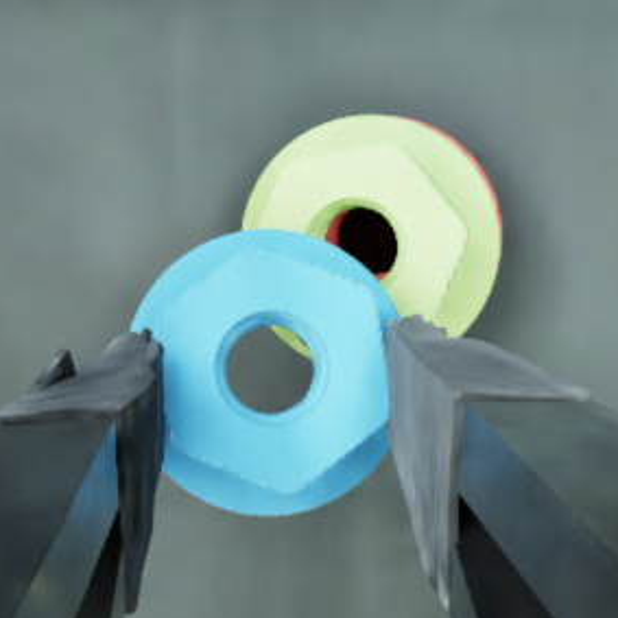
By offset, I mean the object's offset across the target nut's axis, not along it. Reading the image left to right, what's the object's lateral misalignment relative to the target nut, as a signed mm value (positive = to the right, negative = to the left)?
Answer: -8.8 mm
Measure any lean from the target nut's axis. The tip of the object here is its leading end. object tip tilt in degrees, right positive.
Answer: -15
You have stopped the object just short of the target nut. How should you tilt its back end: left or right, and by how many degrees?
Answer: Left, 15°
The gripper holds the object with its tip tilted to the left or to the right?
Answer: The tip is tilted to the left.
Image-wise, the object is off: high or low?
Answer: Low
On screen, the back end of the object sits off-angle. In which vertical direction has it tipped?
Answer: Up
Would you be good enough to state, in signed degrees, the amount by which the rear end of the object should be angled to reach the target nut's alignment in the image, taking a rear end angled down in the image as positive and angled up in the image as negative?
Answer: +10°
